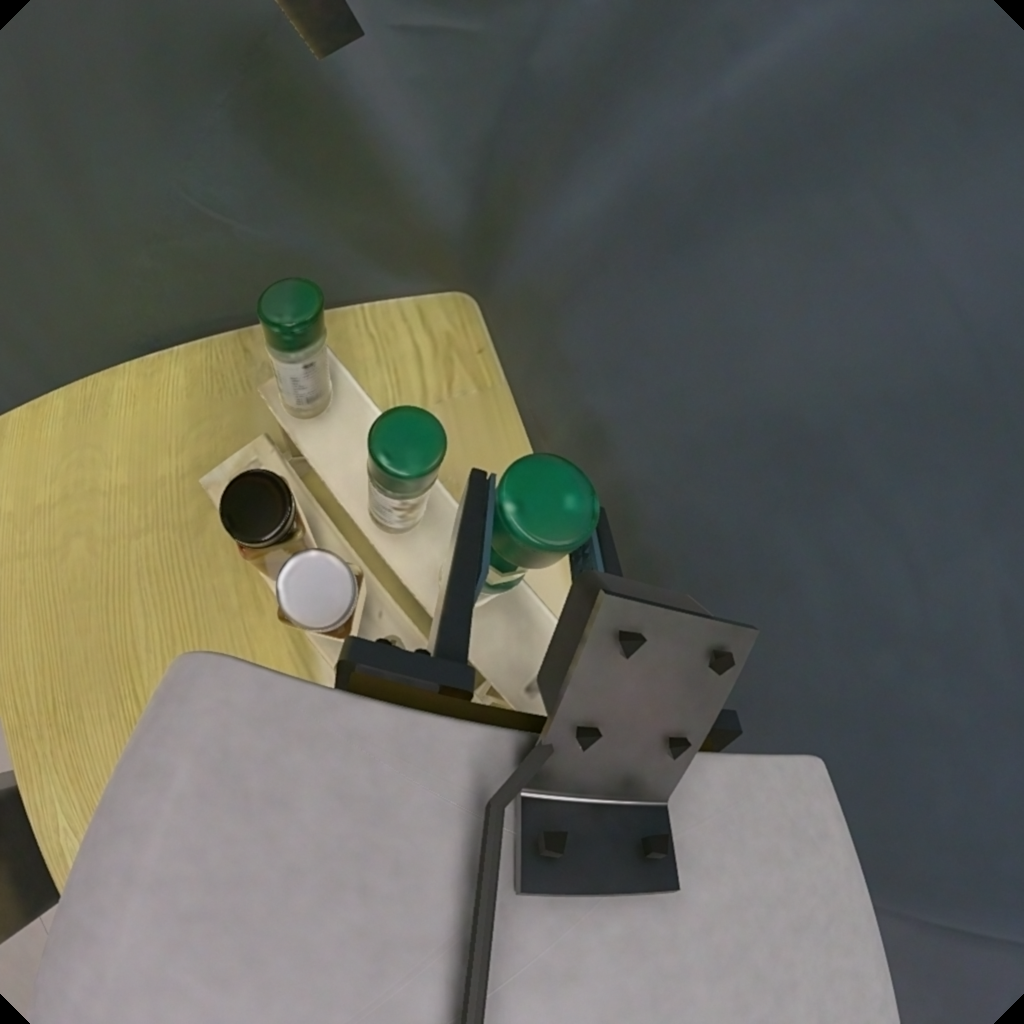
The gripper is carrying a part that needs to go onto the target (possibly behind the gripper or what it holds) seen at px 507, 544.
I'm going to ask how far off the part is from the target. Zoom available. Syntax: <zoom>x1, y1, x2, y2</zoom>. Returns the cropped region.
<zoom>430, 450, 590, 610</zoom>
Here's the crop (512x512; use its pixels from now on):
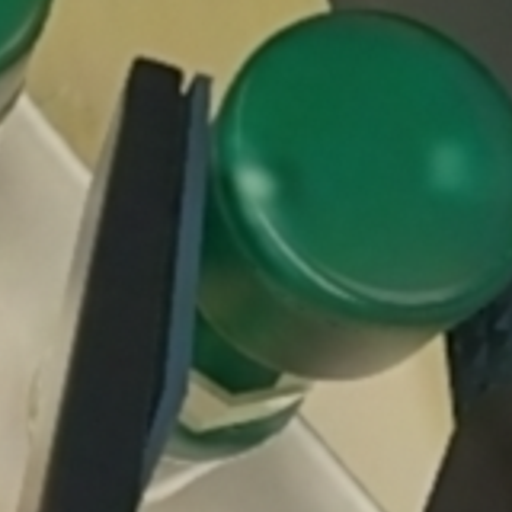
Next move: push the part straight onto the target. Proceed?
Not yet. Tilt the part's tail end 5 degrees toward the bottom of the picture, pivoting on its leading end. Then slide it straight on.
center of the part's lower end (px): x=318, y=237
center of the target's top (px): x=247, y=301
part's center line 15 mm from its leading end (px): x=364, y=185
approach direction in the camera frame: [-0.27, 0.30, 0.92]
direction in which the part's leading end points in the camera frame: [-0.29, 0.38, 0.88]
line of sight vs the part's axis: 29 degrees
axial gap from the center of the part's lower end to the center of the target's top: 31.0 mm
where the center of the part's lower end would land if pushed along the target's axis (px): x=247, y=301
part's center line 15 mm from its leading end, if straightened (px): x=361, y=197
